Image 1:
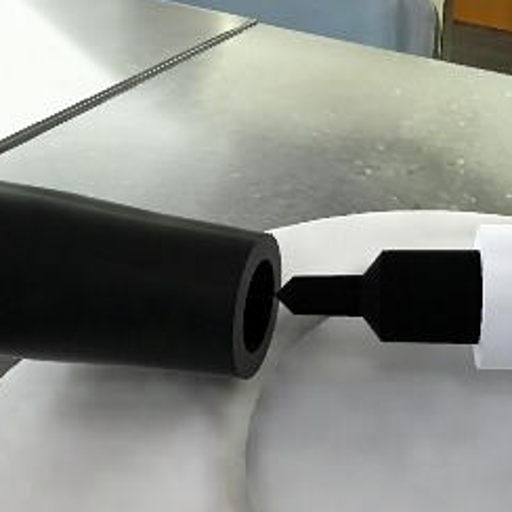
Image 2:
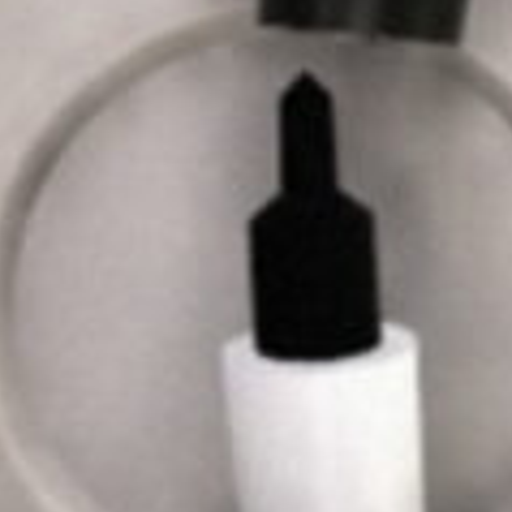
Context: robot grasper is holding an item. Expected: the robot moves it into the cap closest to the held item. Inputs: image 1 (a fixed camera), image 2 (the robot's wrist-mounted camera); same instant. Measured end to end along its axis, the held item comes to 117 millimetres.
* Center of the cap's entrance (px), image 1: (259, 306)
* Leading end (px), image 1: (273, 295)
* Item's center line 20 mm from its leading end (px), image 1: (468, 296)
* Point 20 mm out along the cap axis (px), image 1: (438, 332)
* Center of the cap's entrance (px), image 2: (358, 34)
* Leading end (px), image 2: (304, 69)
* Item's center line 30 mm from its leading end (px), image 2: (326, 450)
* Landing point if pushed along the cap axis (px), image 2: (309, 29)
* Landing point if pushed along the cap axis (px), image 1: (245, 290)
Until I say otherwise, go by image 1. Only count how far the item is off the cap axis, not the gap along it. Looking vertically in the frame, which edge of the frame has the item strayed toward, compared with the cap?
The top edge
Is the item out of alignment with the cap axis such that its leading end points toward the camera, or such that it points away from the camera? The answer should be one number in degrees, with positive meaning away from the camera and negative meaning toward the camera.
-4
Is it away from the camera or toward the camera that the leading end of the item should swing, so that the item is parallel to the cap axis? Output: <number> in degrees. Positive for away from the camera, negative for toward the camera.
+4
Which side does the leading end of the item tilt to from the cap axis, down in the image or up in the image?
Down
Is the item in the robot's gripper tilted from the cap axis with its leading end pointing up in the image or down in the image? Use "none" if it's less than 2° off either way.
Down
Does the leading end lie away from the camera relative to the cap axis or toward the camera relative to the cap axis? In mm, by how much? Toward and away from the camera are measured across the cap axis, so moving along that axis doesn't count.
Toward, 6.0 mm
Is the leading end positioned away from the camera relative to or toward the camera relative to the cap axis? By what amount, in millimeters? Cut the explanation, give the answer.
Toward, 6.0 mm
